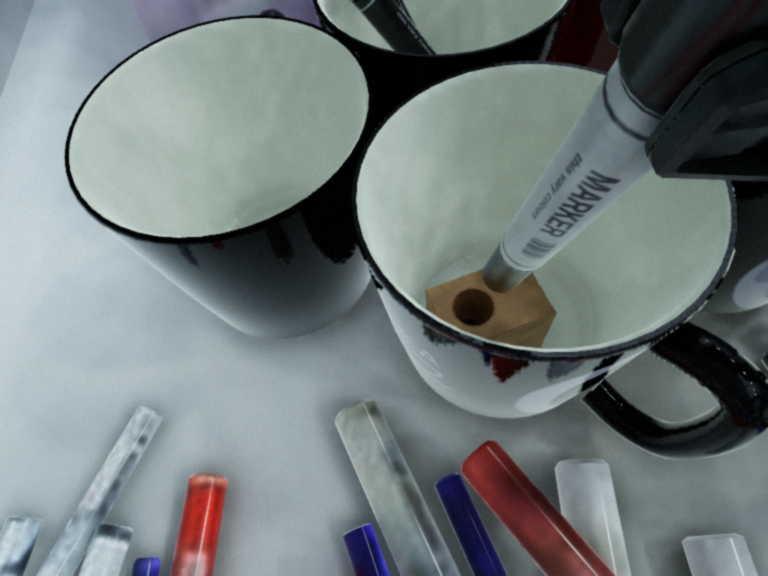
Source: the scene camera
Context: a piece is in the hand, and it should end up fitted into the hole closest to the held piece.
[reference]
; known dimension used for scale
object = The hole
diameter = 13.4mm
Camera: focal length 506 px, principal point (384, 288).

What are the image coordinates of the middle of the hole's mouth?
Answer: (473, 306)
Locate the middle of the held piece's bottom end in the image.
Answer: (500, 275)
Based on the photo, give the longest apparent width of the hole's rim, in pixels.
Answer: 41
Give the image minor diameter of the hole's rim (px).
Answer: 36
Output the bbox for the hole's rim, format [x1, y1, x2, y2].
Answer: [452, 289, 493, 325]
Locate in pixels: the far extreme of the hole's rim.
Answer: (476, 289)
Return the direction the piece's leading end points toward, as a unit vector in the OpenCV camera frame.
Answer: [0.04, 0.19, 0.98]
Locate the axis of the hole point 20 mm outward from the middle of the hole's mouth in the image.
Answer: (477, 276)
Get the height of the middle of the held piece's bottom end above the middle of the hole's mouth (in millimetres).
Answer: 28.9
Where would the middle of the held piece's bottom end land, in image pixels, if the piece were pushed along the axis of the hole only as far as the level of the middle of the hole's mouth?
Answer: (490, 319)
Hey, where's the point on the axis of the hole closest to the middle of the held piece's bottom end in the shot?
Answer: (479, 260)
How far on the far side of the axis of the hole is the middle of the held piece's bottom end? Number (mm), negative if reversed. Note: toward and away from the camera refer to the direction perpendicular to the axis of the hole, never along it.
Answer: -3.5
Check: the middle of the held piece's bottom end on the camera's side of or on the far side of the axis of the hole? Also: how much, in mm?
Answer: 3.5 mm to the camera's side
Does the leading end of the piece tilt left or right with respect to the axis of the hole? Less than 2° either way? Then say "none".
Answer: left
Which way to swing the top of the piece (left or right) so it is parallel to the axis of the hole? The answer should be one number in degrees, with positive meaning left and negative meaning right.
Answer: 7
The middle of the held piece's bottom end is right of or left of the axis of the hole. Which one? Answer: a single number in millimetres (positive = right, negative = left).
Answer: 6.2
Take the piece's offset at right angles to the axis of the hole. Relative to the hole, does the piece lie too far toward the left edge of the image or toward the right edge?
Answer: It lies too far toward the right edge.
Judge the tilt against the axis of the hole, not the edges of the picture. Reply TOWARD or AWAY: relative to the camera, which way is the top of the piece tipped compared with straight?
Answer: TOWARD
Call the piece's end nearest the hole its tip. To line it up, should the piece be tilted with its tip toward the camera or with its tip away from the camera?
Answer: Tilt it 17° with its tip toward the camera.
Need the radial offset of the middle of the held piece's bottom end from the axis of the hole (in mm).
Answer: 7.2
